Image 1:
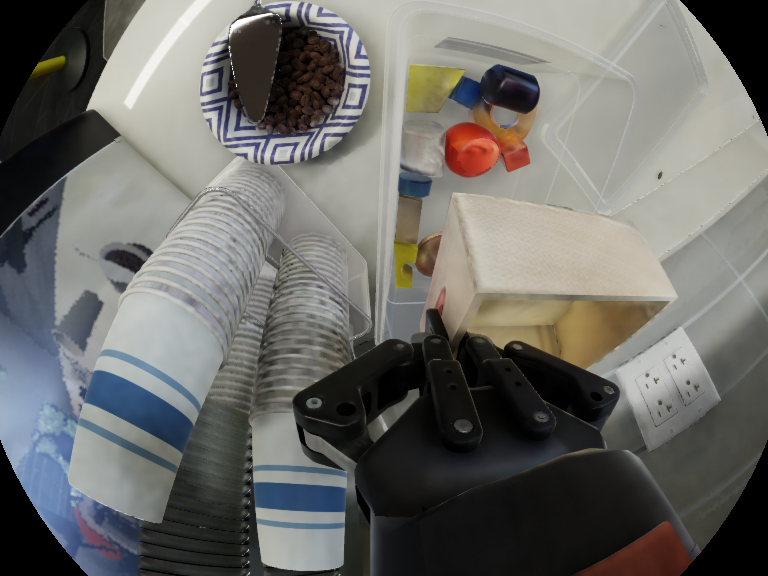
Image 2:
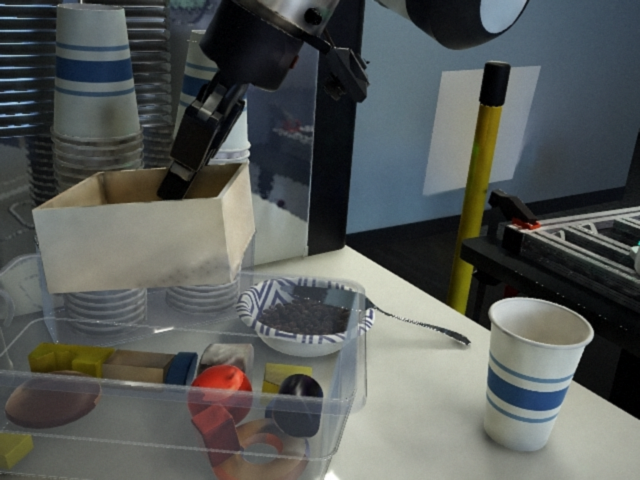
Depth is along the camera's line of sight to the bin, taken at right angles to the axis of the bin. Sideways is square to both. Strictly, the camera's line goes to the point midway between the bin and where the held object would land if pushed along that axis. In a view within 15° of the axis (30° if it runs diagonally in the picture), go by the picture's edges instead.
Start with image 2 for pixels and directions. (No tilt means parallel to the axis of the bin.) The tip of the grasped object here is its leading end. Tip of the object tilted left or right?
Right
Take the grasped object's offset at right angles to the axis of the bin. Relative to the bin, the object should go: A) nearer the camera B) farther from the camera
A
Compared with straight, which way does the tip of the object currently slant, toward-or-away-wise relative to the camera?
Toward the camera
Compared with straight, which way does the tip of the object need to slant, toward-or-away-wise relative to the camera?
Away from the camera
